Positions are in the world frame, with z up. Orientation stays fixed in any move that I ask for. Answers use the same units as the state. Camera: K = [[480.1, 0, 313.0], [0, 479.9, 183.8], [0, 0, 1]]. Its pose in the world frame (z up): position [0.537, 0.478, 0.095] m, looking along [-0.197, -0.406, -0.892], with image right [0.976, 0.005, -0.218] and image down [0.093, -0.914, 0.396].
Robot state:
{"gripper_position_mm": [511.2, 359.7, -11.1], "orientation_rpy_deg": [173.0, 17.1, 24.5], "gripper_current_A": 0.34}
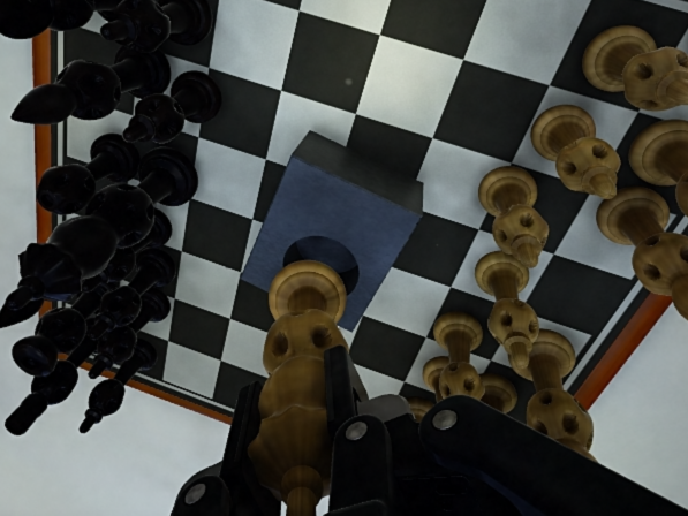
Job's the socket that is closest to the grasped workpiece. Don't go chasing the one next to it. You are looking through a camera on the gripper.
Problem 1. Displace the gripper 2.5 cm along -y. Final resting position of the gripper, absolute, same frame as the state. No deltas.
[511.2, 334.7, -11.1]
